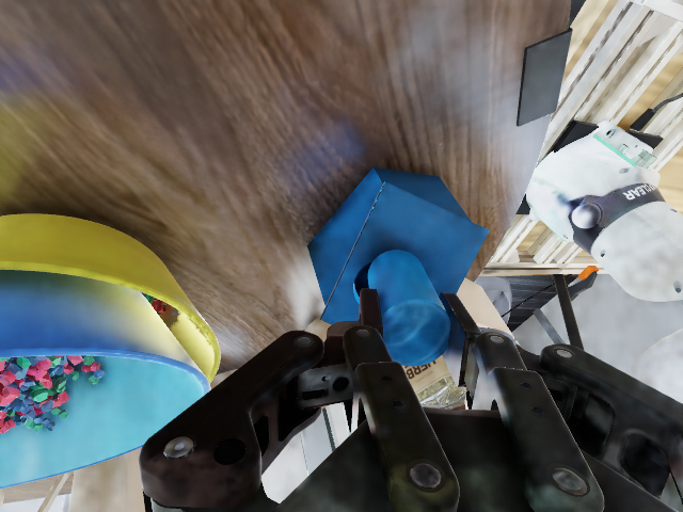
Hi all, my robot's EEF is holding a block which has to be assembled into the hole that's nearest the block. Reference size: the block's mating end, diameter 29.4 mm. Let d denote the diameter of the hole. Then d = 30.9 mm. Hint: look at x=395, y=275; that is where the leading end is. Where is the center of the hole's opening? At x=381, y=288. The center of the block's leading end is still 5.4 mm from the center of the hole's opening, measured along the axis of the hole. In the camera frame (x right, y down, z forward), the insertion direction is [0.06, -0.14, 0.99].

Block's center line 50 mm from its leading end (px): x=410, y=321
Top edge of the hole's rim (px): x=382, y=260
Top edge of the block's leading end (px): x=396, y=249
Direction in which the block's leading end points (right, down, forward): [0.01, -0.32, 0.95]
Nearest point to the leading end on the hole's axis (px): x=382, y=290
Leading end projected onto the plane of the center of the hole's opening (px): x=394, y=273
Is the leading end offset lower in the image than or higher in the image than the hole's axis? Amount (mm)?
Higher, 8.0 mm
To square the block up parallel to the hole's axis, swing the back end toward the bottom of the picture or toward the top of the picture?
Up
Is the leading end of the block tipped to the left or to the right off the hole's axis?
Left
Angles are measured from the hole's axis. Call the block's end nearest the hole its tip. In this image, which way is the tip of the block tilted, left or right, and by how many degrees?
Left, 3 degrees
